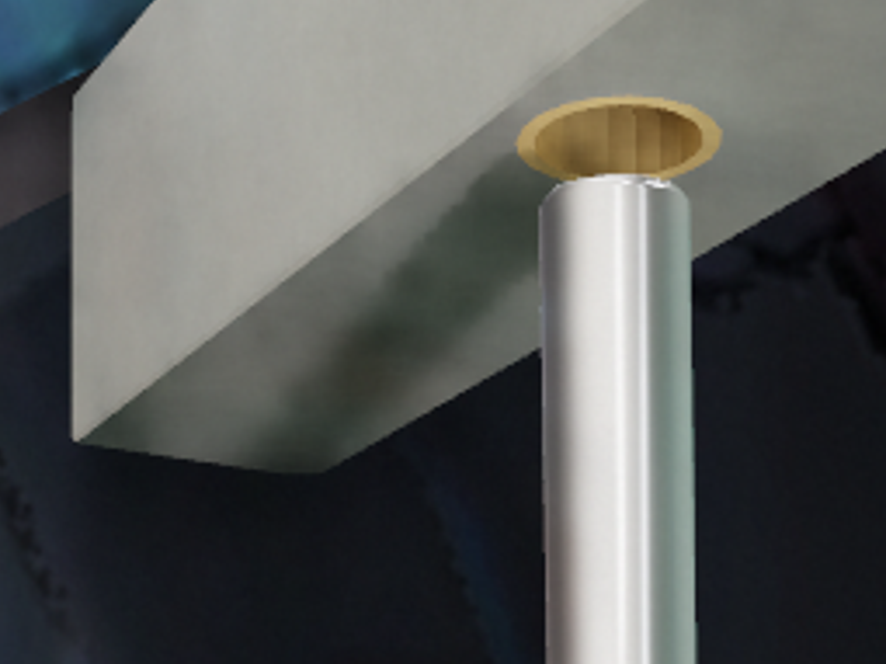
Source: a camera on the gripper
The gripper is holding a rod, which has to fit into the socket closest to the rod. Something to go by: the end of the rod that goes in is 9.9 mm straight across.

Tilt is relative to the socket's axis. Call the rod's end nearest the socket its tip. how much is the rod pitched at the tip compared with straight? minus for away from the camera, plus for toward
+7°

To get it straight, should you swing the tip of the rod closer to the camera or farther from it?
farther

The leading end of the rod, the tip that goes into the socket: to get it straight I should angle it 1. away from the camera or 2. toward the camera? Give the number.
1

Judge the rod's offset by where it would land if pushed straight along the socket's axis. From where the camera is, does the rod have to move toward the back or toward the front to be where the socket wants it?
back
